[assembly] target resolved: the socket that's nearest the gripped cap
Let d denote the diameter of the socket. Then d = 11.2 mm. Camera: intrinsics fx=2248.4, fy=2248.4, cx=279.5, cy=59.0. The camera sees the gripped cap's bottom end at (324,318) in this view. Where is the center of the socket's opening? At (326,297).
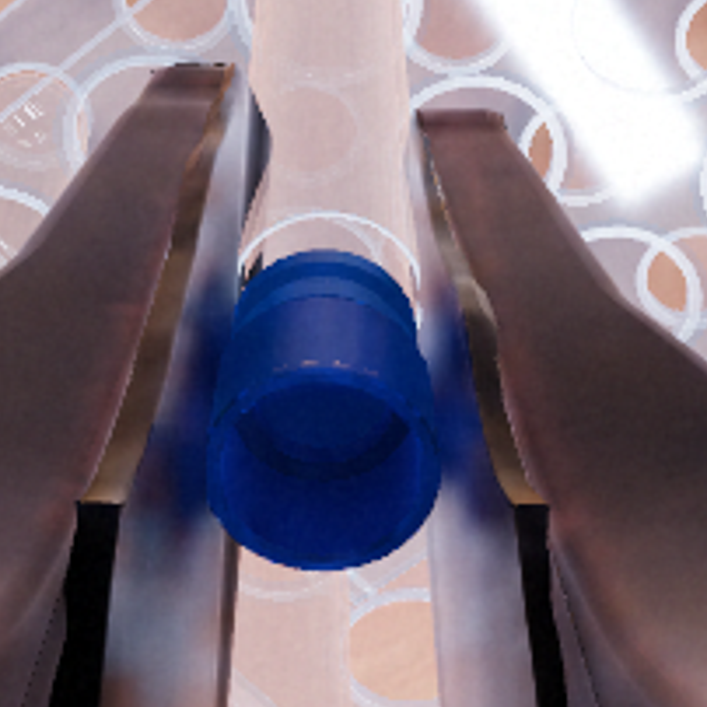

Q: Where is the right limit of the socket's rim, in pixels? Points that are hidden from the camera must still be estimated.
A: (419,299)
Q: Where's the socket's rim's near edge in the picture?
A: (328,216)
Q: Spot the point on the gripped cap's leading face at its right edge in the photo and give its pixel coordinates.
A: (415,320)
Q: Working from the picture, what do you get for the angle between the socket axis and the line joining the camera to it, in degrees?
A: 32°
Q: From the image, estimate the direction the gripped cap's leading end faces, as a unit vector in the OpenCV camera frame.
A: [0.03, -0.39, 0.92]
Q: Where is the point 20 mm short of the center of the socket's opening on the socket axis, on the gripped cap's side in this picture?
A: (323,495)
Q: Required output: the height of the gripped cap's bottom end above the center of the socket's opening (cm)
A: 0.33 cm
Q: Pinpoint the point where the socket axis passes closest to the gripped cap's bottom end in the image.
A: (326,326)
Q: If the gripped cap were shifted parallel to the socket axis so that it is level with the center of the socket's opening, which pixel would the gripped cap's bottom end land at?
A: (324,288)
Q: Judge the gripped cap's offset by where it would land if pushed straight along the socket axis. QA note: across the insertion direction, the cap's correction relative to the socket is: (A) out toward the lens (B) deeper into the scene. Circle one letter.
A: B
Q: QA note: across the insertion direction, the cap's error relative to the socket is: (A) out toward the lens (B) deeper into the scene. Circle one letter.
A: A
